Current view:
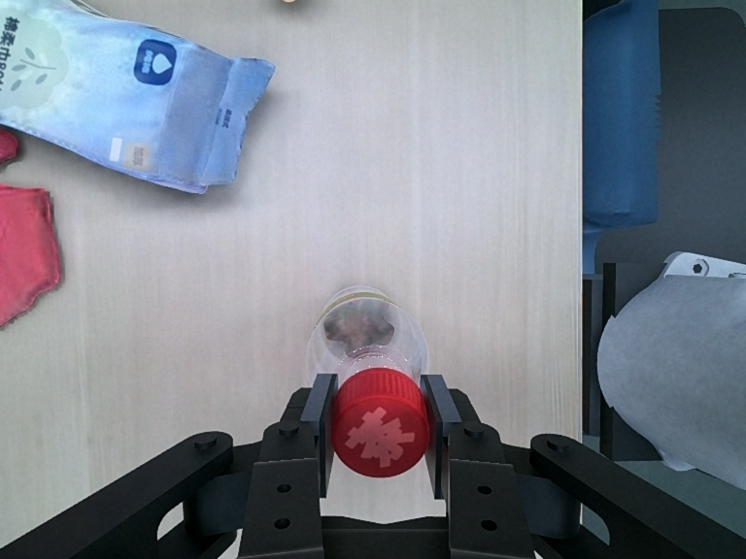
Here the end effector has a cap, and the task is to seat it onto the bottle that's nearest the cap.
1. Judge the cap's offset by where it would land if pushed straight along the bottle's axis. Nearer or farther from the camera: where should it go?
farther
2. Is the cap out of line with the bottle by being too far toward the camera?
Yes
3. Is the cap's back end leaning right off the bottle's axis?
no
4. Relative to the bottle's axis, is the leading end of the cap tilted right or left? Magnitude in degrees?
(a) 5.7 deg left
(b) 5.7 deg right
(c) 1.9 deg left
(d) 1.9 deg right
b
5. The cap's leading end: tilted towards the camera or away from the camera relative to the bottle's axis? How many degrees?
towards, 13.2 deg
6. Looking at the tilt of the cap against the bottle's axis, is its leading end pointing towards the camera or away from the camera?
towards
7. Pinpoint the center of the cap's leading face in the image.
[379, 408]
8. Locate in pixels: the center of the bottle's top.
[376, 400]
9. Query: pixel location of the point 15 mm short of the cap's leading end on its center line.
[379, 436]
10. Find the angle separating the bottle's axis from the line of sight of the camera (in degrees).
17.2 deg
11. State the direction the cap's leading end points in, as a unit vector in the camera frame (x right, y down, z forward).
[0.00, -0.27, 0.96]
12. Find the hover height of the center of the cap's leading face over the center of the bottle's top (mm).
11.2 mm
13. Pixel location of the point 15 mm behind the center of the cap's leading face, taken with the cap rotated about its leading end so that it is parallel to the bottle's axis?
[382, 424]
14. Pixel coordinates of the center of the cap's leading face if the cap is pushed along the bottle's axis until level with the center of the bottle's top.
[377, 398]
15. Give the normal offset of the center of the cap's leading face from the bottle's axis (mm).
0.8 mm
